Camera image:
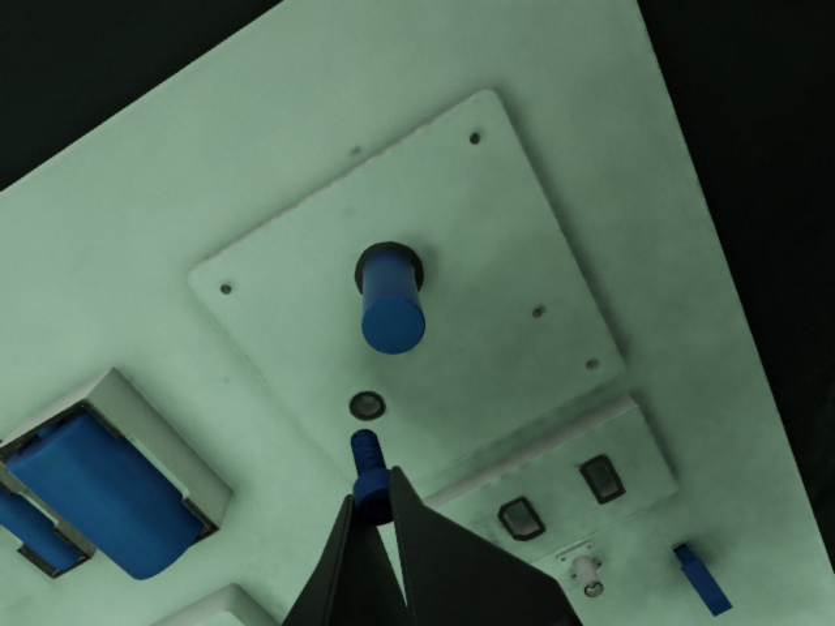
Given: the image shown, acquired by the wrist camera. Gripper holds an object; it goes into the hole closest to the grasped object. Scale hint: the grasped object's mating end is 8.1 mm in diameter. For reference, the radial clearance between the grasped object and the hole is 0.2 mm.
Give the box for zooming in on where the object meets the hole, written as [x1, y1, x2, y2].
[260, 350, 450, 540]
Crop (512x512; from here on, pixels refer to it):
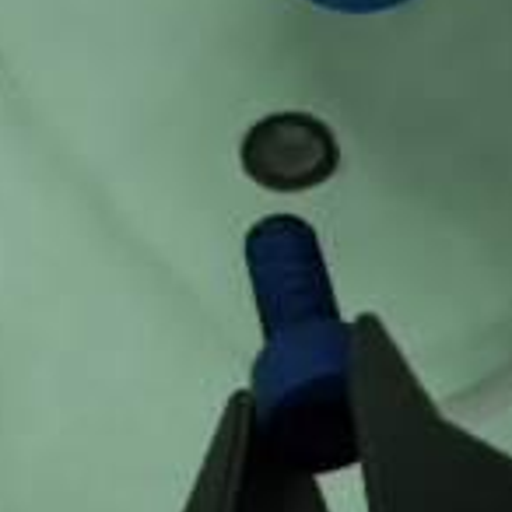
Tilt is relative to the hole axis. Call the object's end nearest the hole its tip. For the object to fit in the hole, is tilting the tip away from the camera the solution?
Yes
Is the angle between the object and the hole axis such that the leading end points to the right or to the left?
left
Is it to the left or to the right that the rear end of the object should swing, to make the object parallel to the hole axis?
left
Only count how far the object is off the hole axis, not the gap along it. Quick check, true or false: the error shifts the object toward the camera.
True
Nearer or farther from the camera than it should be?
nearer
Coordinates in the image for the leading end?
(280, 242)
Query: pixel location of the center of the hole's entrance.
(289, 152)
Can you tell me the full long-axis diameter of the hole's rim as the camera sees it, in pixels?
65 px
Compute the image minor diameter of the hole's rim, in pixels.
55 px
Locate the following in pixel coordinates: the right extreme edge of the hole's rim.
(322, 152)
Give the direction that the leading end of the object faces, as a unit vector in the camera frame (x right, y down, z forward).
[-0.25, -0.41, 0.88]
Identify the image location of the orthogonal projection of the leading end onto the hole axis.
(290, 293)
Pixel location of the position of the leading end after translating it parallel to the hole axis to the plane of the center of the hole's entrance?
(281, 107)
